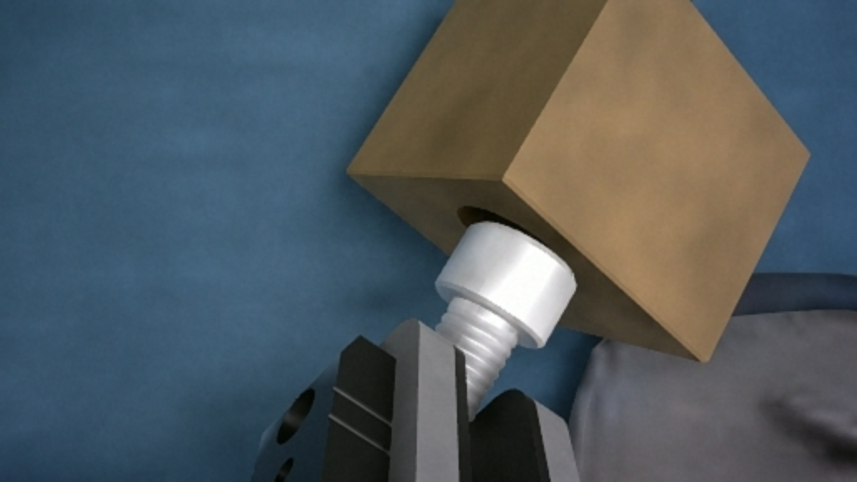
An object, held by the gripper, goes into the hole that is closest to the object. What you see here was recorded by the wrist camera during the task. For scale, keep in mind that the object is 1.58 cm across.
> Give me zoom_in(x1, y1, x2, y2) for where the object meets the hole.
zoom_in(380, 80, 650, 350)
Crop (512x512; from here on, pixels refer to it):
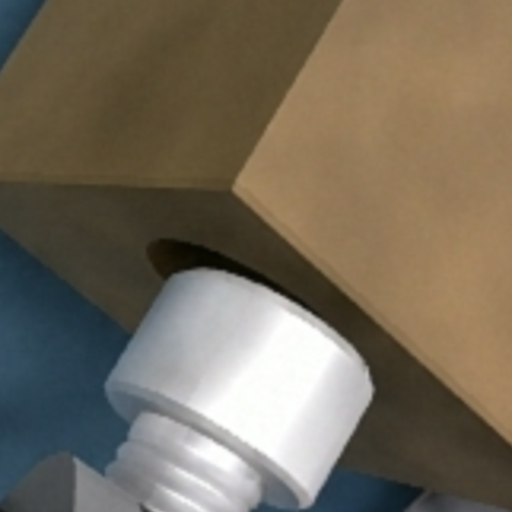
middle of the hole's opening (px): [244, 303]
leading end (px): [275, 326]
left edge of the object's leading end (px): [174, 267]
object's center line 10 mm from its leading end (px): [202, 451]
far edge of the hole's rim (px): [230, 329]
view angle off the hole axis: 74°
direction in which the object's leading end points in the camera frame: [0.51, -0.83, 0.23]
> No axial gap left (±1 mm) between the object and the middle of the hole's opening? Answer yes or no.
no
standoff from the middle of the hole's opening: 2.9 mm
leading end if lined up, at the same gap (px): [225, 336]
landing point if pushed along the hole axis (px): [296, 291]
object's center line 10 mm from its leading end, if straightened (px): [204, 452]
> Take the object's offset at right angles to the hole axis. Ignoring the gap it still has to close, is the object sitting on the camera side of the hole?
Yes
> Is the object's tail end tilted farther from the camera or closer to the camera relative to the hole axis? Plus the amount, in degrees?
0°
